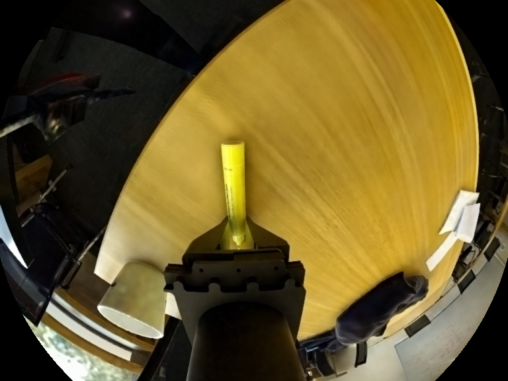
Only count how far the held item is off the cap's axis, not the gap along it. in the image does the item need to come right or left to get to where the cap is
right
